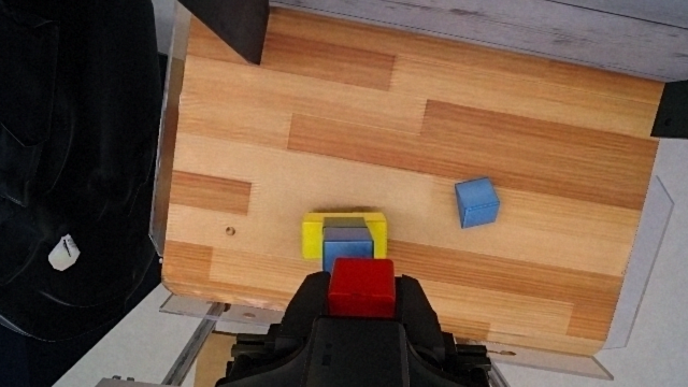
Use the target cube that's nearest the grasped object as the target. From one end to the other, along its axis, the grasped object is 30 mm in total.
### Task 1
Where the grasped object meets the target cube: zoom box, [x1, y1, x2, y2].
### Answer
[280, 220, 420, 360]
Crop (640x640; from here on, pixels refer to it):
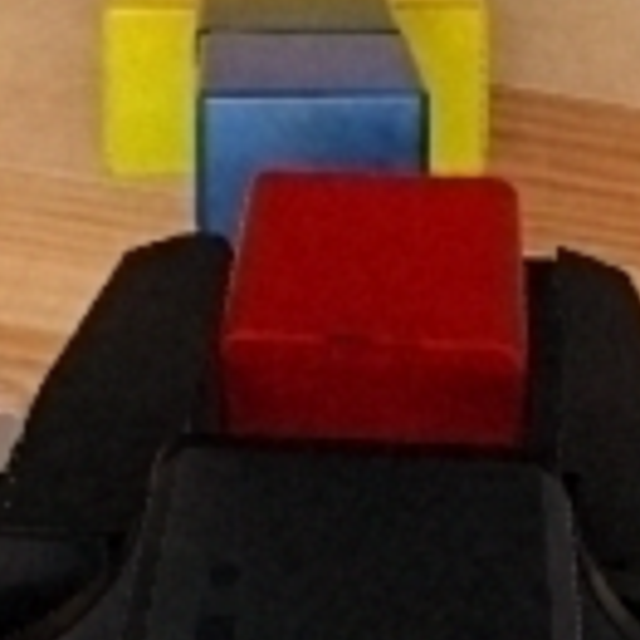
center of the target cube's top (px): [313, 204]
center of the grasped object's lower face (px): [382, 283]
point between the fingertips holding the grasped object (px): [377, 337]
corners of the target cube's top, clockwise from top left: [194, 91], [432, 89], [429, 314], [195, 316]
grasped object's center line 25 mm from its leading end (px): [372, 429]
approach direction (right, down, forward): [-0.03, -0.17, 0.99]
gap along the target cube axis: 25.4 mm
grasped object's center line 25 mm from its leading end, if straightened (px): [401, 379]
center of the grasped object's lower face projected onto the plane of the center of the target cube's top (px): [366, 206]
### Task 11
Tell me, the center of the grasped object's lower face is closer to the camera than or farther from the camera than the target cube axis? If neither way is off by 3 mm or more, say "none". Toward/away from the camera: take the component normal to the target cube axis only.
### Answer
none
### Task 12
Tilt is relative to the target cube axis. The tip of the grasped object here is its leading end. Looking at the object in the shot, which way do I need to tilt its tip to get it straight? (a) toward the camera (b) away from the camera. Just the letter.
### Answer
b
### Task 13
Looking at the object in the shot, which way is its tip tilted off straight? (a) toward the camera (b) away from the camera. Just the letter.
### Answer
a
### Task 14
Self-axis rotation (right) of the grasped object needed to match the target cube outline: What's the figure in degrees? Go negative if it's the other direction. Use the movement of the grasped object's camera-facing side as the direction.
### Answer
0
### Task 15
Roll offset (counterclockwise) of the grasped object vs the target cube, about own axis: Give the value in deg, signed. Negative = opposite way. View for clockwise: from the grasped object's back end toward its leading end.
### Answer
0
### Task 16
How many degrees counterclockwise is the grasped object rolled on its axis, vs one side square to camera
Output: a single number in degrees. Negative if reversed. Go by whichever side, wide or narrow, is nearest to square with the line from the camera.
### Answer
+2
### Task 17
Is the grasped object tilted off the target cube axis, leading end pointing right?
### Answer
yes
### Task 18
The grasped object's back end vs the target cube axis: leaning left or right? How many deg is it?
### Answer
left, 8°
